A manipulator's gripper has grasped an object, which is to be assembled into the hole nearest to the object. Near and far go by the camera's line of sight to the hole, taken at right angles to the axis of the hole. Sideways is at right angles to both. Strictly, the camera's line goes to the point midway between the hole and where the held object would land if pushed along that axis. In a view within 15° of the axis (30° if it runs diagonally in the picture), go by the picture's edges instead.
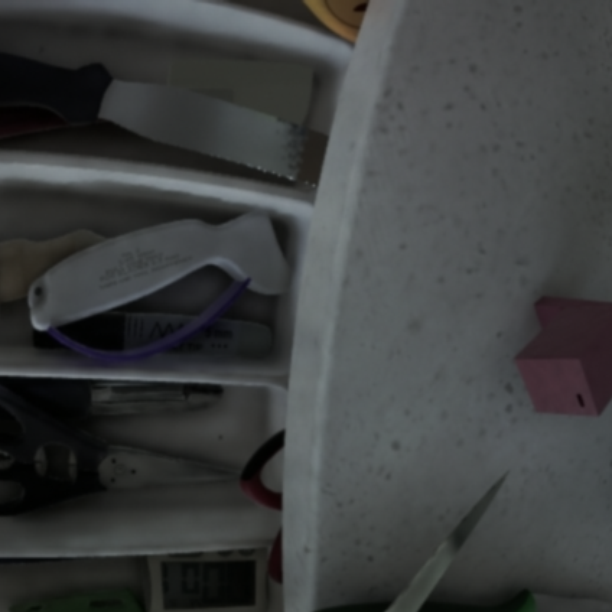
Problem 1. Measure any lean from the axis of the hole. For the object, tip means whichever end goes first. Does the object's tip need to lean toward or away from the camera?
It needs to lean toward the camera.
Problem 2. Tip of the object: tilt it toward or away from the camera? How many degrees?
Toward, 3.1°
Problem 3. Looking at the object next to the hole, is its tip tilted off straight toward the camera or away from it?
Its tip is tilted off away from the camera.
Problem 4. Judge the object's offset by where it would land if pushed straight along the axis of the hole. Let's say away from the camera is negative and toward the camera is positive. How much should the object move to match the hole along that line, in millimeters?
+5 mm
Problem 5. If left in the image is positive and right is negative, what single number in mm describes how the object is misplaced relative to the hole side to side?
+4 mm
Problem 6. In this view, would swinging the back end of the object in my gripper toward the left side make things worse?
No
